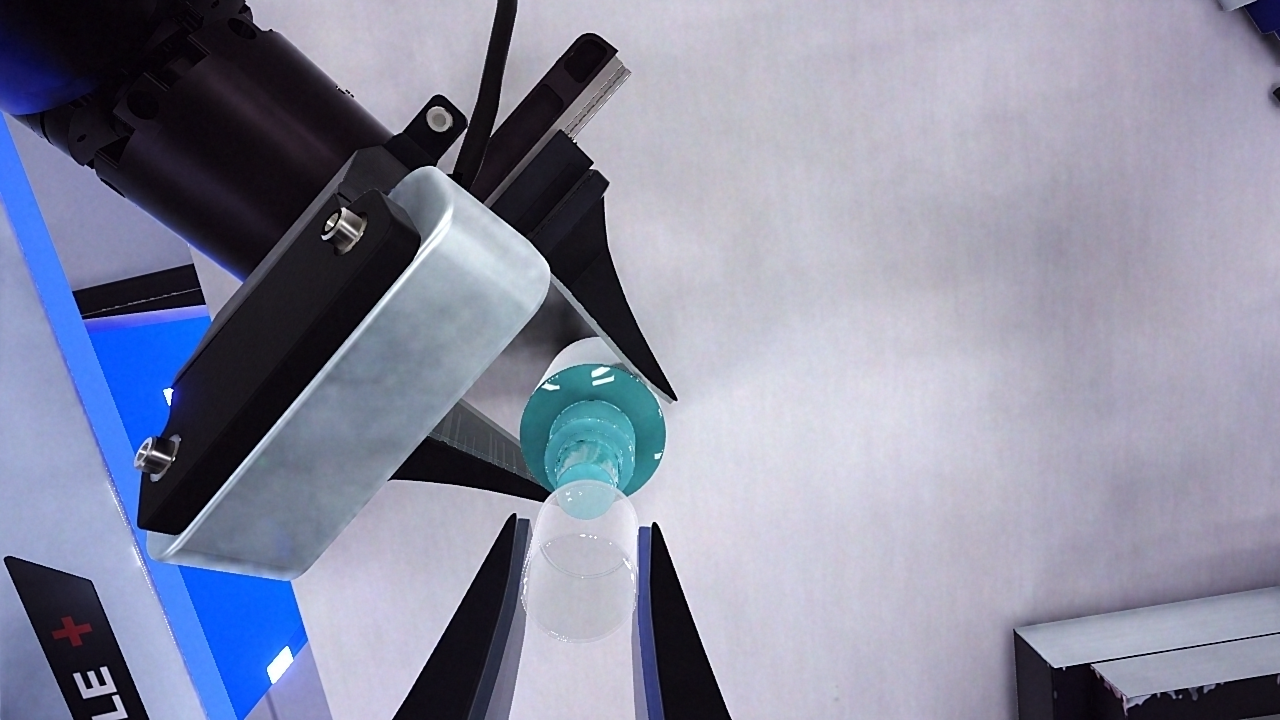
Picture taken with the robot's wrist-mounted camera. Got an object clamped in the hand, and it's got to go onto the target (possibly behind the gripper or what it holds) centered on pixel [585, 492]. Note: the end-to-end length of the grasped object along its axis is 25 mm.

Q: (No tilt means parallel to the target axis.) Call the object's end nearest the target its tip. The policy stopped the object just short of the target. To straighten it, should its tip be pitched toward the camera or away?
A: Its tip should be pitched toward the camera.

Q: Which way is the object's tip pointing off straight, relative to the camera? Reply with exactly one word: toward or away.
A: away

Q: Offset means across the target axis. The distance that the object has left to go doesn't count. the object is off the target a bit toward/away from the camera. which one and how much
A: toward, 2.5 mm

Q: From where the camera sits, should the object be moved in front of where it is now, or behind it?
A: behind

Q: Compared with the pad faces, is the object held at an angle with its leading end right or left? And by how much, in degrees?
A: Right, 0.1°

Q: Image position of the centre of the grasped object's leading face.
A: (587, 529)

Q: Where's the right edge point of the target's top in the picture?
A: (615, 496)

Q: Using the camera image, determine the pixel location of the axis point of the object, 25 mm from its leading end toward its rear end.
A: (579, 589)

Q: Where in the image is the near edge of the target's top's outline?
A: (589, 463)

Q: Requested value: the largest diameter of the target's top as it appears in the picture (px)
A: 61 px

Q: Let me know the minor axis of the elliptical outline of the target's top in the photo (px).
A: 57 px

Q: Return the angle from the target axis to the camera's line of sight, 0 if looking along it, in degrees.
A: 22.2°

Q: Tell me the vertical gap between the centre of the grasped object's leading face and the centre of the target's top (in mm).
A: 24.8 mm

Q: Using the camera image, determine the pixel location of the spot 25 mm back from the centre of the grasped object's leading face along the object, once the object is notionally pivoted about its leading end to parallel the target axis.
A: (578, 597)

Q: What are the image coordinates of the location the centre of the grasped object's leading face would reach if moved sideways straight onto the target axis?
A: (577, 539)

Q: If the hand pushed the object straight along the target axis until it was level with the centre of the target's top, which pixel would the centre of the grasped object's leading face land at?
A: (593, 483)
